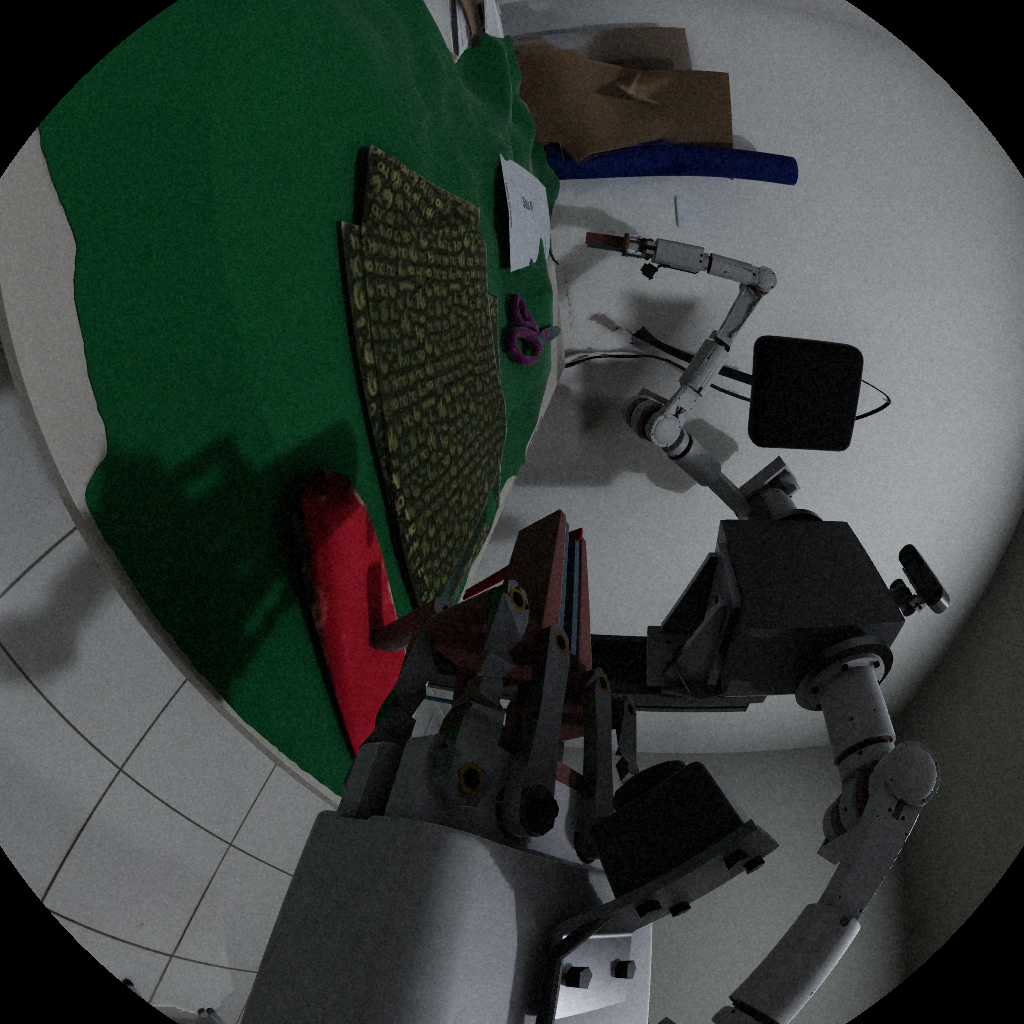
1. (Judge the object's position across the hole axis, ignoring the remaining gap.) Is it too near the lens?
Yes
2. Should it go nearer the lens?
No
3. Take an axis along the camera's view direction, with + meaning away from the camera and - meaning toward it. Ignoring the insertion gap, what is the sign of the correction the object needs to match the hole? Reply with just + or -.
+
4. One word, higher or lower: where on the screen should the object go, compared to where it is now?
lower
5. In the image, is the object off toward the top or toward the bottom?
Top
